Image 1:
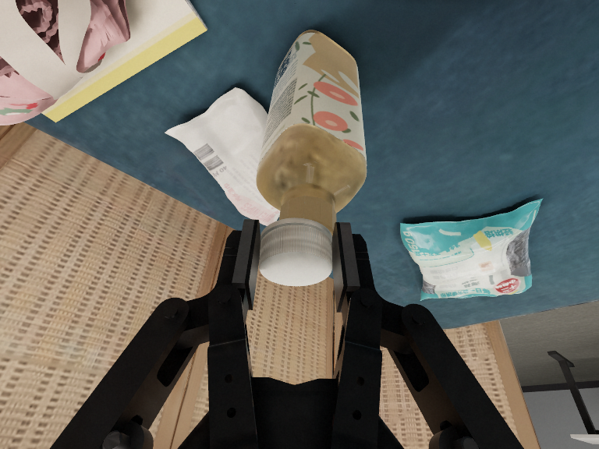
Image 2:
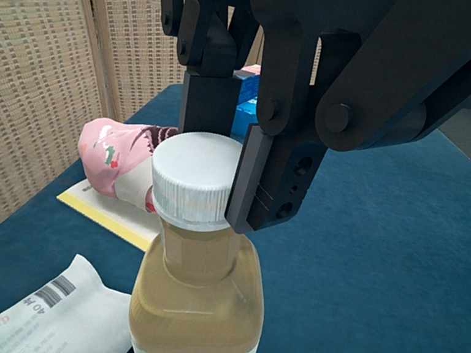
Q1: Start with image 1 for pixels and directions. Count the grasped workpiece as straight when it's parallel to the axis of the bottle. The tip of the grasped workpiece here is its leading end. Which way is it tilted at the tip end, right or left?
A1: left
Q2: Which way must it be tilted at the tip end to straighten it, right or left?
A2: right
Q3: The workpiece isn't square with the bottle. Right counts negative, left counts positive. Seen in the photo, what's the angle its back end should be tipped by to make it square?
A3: 3°
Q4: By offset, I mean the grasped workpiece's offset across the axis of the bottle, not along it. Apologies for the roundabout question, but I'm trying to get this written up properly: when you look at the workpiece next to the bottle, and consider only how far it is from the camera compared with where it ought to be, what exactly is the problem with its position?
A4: It's too close to the camera
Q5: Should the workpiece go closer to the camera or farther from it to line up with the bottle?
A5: Farther
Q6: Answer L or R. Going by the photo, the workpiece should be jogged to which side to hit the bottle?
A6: R
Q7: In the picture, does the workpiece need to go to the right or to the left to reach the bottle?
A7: It needs to go to the right.
